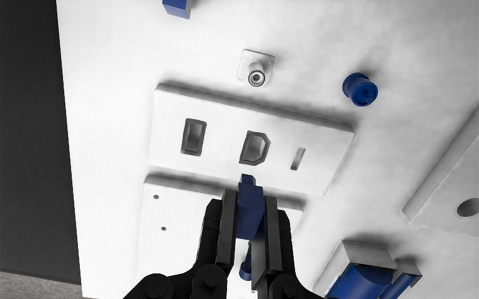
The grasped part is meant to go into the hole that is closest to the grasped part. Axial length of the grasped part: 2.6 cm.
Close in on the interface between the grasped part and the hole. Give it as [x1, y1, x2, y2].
[180, 120, 310, 250]
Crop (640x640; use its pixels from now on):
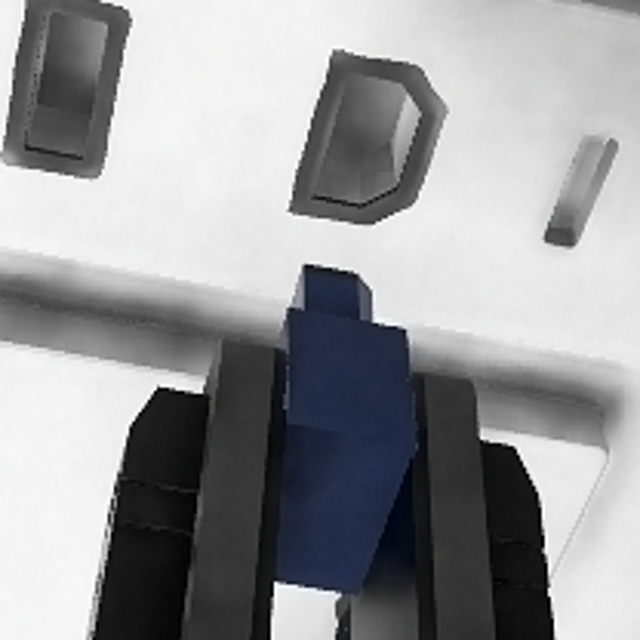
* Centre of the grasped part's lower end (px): [321, 327]
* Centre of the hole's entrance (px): [369, 146]
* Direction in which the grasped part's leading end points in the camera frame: [0.01, -0.55, 0.84]
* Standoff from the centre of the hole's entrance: 26.4 mm
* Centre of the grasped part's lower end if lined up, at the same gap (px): [381, 280]
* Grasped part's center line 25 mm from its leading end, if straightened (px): [326, 500]
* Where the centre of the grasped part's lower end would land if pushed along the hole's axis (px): [317, 190]
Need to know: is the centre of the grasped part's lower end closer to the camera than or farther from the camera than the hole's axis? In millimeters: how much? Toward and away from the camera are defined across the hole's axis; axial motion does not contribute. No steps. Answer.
Farther, 6.0 mm
